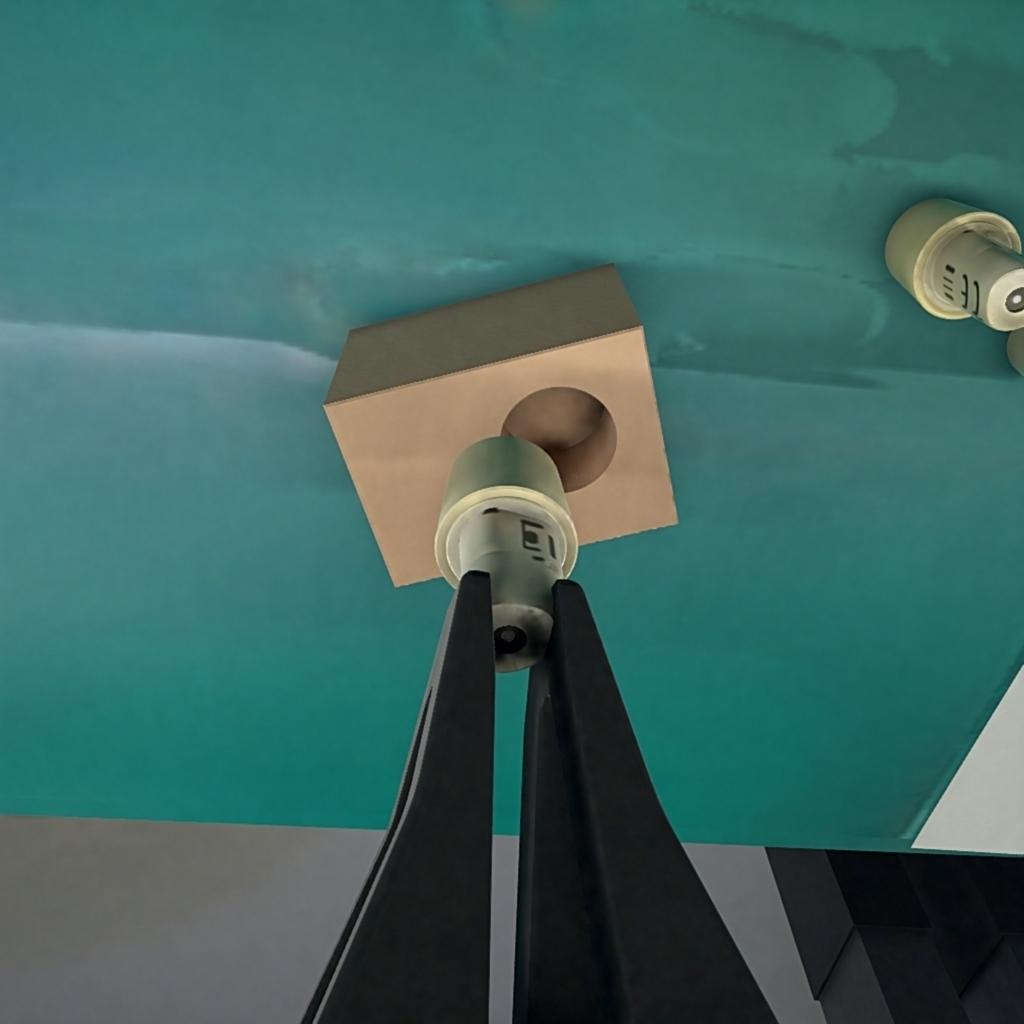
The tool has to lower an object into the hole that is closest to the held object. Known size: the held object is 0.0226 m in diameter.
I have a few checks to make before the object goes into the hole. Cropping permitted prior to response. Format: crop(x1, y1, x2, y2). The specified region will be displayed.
crop(290, 220, 800, 730)
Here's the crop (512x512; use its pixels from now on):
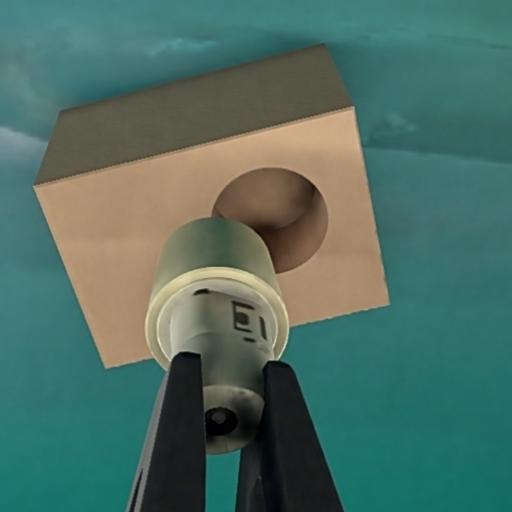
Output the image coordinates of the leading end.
(214,267)
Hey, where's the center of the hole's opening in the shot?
(269,222)
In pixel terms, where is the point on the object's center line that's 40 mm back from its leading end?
(221,416)
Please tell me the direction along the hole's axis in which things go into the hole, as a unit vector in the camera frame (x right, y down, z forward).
[-0.03, -0.52, 0.85]
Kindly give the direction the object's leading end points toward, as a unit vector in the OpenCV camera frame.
[-0.03, -0.53, 0.85]
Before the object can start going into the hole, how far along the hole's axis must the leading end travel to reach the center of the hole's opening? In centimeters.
2.55 cm
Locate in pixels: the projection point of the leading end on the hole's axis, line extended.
(280,288)
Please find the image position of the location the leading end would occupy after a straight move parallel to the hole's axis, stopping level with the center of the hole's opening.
(211,203)
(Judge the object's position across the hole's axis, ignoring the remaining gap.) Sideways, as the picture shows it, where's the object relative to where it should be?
Too far left
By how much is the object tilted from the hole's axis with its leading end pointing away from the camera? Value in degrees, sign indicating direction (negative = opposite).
-0.6
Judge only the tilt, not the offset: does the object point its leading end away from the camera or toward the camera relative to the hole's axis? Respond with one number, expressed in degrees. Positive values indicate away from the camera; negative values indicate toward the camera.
-0.6
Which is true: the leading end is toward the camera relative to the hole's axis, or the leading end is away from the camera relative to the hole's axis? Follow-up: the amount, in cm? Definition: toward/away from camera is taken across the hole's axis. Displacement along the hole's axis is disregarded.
Toward, 0.56 cm
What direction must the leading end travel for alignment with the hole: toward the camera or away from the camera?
Away
